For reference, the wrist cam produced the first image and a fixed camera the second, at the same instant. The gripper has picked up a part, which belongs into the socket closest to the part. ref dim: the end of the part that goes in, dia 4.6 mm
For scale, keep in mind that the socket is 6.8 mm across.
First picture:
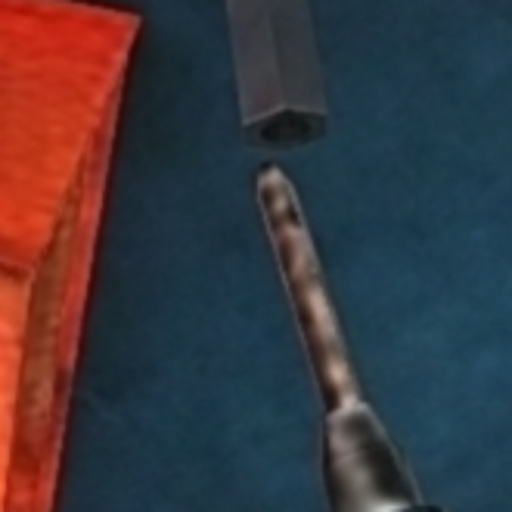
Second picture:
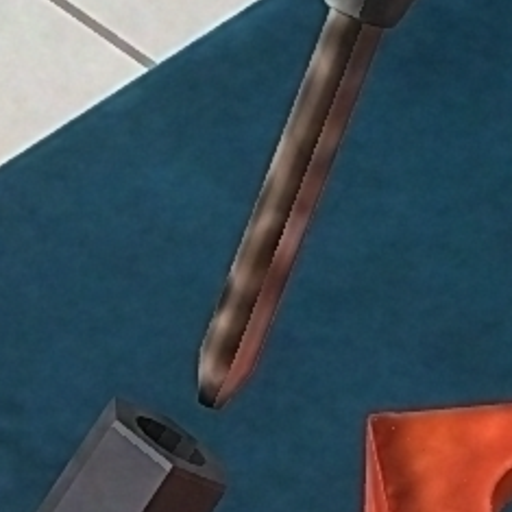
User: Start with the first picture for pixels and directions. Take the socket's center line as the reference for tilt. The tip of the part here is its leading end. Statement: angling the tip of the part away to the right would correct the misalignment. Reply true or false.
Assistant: true

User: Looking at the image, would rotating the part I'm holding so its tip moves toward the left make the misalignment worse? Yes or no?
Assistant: Yes

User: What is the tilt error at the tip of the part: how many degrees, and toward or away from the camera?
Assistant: 9° away from the camera

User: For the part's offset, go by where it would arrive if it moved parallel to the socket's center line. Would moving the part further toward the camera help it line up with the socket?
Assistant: No

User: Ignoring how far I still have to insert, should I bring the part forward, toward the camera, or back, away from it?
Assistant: I should bring it back.

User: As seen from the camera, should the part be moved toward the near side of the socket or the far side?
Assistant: far

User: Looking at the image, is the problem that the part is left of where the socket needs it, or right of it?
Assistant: It's left of it.

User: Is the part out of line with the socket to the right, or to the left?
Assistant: left

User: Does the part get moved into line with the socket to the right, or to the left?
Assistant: right
